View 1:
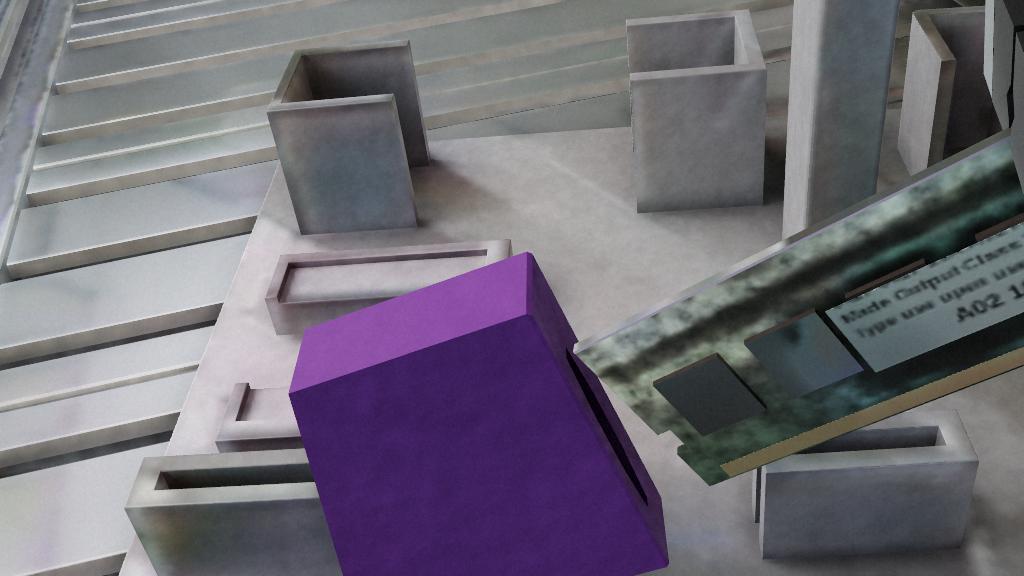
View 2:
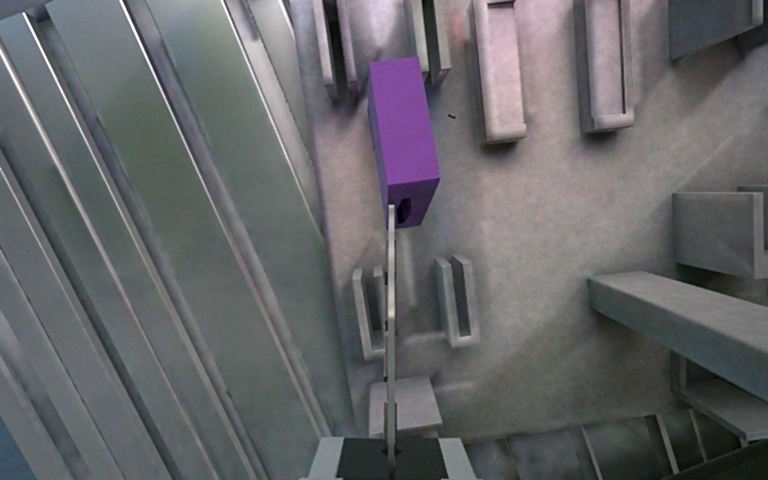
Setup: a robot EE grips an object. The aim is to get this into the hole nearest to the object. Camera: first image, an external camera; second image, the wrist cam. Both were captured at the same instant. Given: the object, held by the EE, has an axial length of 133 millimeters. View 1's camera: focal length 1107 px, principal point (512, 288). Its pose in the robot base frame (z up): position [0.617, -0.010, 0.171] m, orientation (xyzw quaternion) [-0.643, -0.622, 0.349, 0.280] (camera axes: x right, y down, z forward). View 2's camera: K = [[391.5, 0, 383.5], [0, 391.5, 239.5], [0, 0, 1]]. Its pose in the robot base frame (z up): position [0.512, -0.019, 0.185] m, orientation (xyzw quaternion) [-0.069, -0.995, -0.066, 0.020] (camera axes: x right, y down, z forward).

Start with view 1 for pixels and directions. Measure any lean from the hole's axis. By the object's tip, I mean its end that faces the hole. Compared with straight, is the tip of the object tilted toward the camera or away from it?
The tip is tilted 17.7° away from the camera.

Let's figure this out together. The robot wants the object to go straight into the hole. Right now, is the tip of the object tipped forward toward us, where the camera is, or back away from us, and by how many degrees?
Back away from us, 17.7 degrees.

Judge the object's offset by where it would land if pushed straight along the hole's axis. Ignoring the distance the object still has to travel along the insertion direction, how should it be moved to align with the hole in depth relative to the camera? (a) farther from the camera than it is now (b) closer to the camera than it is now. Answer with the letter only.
a

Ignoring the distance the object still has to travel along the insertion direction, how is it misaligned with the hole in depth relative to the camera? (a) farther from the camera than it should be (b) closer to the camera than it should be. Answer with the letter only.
b

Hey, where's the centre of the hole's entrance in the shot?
(609, 431)

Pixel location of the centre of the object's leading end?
(644, 418)

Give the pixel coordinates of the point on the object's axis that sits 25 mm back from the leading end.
(805, 348)

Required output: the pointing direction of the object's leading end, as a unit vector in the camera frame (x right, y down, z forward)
[-0.75, 0.41, 0.52]

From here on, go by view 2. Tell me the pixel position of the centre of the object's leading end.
(390, 232)

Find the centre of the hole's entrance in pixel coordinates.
(403, 212)

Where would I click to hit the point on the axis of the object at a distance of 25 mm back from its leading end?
(390, 309)

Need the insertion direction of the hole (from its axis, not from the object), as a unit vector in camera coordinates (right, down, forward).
[-0.14, -0.97, 0.18]

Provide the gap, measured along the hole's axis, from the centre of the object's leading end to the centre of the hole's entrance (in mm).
7

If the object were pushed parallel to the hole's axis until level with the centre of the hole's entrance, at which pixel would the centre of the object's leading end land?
(387, 210)

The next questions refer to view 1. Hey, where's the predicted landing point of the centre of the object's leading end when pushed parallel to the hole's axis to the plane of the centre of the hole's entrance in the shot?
(596, 432)

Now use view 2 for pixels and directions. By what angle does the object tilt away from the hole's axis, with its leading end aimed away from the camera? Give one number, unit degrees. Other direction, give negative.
17.2

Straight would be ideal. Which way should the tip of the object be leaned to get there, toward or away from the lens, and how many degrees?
Toward the lens, 17.2°
